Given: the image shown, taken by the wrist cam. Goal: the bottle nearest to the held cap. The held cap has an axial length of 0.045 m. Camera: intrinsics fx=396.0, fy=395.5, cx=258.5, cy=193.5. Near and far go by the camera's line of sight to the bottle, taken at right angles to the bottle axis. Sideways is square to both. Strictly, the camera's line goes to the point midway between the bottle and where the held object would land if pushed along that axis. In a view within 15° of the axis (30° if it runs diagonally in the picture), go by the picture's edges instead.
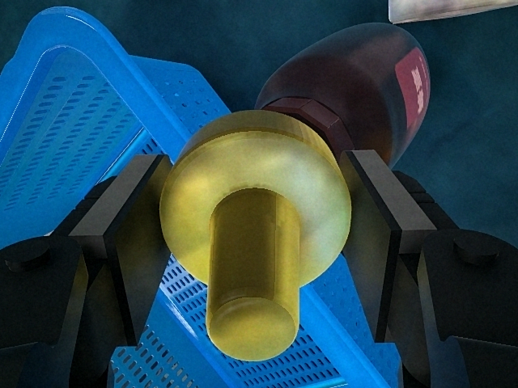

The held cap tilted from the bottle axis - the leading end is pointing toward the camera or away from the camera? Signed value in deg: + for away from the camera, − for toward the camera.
18
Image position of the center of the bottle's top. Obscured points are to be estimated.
[283, 166]
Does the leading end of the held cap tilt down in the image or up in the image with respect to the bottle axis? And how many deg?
Up, 18°
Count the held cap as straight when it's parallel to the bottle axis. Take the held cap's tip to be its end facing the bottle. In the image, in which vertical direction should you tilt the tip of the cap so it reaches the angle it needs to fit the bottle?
Down
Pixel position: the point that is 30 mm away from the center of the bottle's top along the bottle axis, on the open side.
[229, 215]
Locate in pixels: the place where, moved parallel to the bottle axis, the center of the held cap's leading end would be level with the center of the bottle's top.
[284, 166]
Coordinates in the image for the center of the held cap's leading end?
[256, 192]
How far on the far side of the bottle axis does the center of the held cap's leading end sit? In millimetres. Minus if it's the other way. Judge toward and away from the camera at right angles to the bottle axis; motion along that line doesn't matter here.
-0.3
